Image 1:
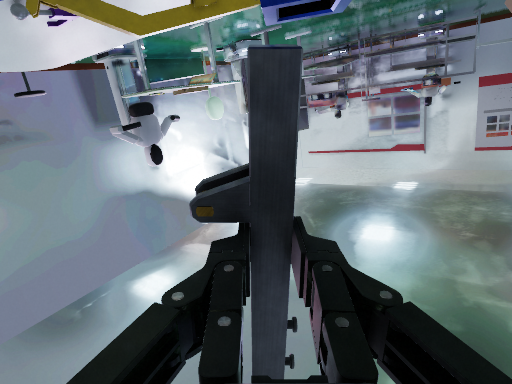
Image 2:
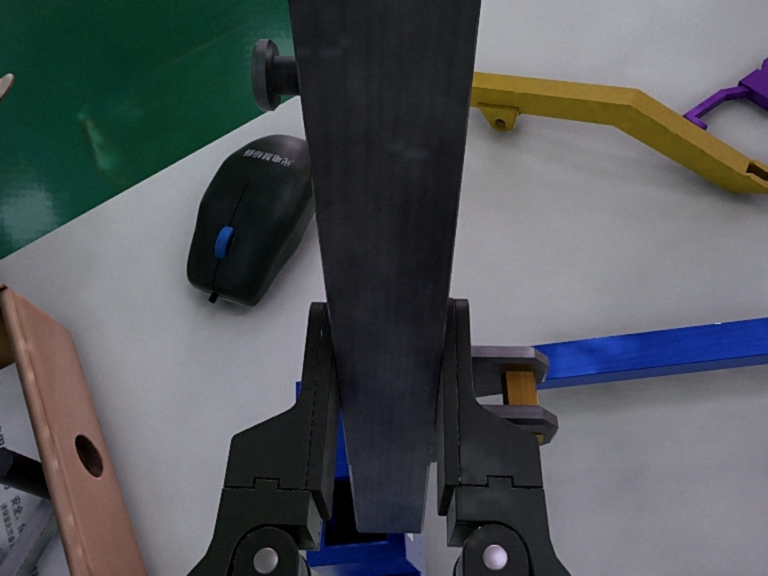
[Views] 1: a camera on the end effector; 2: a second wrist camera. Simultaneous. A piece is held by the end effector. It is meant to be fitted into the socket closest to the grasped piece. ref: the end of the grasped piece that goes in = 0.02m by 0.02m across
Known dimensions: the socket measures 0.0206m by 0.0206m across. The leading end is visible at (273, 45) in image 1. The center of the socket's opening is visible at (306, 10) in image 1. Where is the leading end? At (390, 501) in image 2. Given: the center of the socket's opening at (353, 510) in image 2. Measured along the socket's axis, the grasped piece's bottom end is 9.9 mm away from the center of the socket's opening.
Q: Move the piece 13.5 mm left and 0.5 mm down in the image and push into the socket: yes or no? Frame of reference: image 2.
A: No. Swing the piece's rear end 8° left and 10° down in the image, pivoting on its leading end. Twist it 4° counterclockwise, as seen from its rear end. Then make that move, and push it straight in.
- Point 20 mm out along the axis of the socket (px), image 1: (311, 67)
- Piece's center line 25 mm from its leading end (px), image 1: (272, 111)
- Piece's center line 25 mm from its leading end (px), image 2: (390, 468)
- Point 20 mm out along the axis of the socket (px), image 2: (340, 497)
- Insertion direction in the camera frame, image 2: [0.16, 0.47, 0.87]
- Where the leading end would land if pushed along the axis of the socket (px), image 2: (394, 507)
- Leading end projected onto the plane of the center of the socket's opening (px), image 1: (270, 16)

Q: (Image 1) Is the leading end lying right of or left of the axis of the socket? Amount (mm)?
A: 13.4 mm left
